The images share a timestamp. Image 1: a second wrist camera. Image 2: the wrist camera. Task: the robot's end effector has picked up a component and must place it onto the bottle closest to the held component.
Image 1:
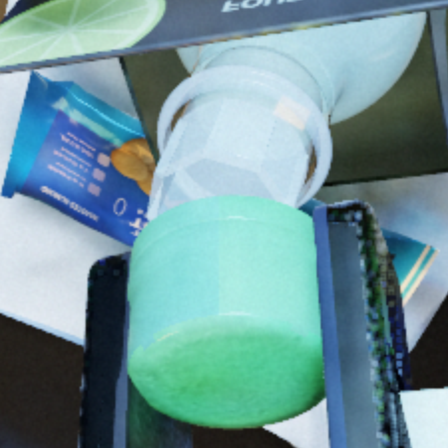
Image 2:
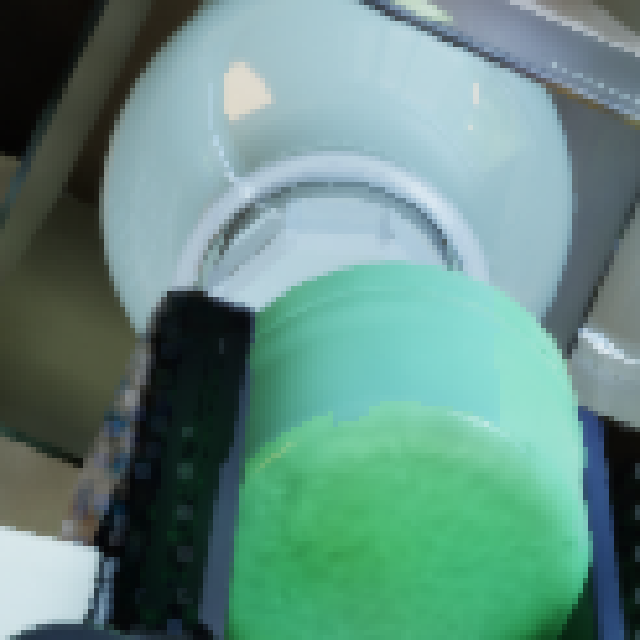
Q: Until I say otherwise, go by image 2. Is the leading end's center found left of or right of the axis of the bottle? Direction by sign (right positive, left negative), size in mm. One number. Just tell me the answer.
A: 4.5
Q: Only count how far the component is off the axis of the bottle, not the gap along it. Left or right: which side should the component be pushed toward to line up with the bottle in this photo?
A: left
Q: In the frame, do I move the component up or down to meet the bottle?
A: up
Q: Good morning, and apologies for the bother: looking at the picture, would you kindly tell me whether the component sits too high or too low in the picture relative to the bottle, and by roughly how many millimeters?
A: Too low, by 1.4 mm
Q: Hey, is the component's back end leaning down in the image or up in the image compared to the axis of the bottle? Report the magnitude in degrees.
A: 17.5° down
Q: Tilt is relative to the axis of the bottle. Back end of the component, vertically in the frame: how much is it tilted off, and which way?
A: 17.5°, down
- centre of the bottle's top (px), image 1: (218, 214)
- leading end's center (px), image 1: (233, 262)
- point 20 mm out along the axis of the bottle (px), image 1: (185, 308)
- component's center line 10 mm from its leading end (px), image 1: (233, 327)
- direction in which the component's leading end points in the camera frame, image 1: [-0.01, -0.80, 0.60]
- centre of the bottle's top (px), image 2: (327, 364)
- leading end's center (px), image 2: (390, 424)
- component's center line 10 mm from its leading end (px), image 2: (392, 508)
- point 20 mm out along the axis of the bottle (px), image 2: (322, 436)
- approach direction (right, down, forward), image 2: [-0.10, -0.06, 0.99]
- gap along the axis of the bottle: 12.2 mm
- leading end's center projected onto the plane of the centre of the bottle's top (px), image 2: (388, 381)
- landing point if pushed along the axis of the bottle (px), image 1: (251, 207)
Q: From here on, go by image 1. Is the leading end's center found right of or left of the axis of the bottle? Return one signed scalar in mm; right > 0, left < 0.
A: 3.8
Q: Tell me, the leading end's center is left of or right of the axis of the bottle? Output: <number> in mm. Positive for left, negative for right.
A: -3.8
